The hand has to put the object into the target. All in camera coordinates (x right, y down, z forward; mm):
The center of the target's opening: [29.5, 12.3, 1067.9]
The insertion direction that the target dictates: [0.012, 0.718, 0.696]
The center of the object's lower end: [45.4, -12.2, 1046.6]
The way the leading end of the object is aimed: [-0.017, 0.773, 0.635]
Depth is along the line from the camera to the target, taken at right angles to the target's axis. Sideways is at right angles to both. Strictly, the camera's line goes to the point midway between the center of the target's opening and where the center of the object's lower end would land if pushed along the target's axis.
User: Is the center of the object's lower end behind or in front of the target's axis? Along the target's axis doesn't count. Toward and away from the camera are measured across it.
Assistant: Behind
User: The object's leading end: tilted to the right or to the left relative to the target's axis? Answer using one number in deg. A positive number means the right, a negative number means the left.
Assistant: -1.5
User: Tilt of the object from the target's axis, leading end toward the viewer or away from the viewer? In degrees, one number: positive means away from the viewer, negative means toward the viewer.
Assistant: -4.8
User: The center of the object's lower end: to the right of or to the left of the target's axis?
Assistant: Right
